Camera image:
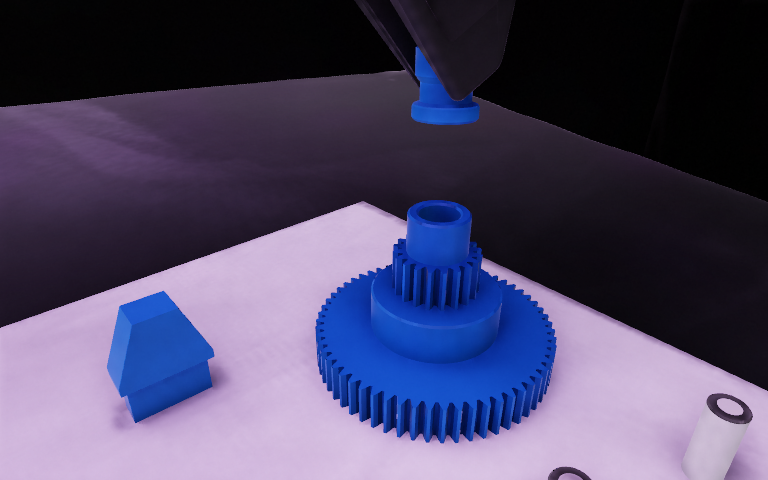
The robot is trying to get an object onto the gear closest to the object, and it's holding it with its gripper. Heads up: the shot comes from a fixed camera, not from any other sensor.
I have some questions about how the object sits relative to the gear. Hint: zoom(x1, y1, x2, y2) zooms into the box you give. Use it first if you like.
zoom(360, 50, 560, 250)
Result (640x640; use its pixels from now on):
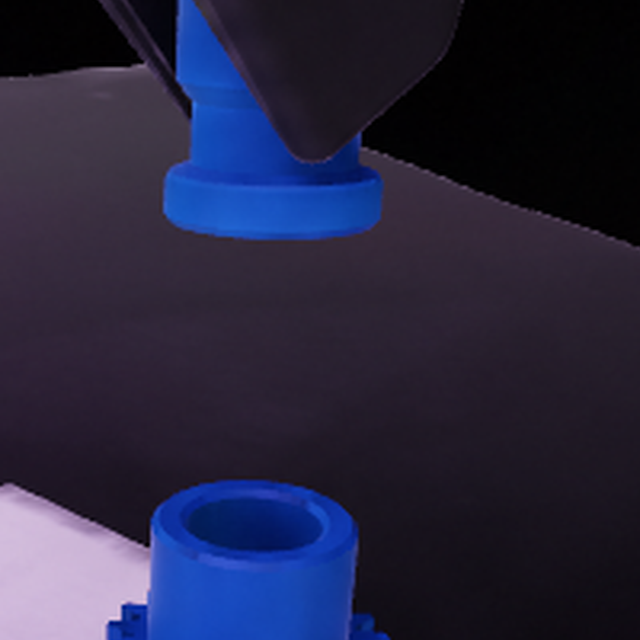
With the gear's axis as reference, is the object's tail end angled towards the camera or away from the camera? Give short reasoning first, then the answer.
If it were straight, the object would be seen about 75° from end-on
It's seen about 81° from end-on
Its tail end leans 81 - 75 = 6° away from the camera, so its lower end points towards the camera
Final answer: away
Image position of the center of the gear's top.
[254, 519]
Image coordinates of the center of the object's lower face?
[271, 221]
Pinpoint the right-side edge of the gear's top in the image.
[360, 525]
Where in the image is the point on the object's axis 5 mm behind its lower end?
[275, 145]
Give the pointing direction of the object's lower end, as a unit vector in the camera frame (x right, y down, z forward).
[-0.01, 0.92, 0.38]
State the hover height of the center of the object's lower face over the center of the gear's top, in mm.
22.2 mm
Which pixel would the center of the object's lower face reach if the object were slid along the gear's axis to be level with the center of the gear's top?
[252, 519]
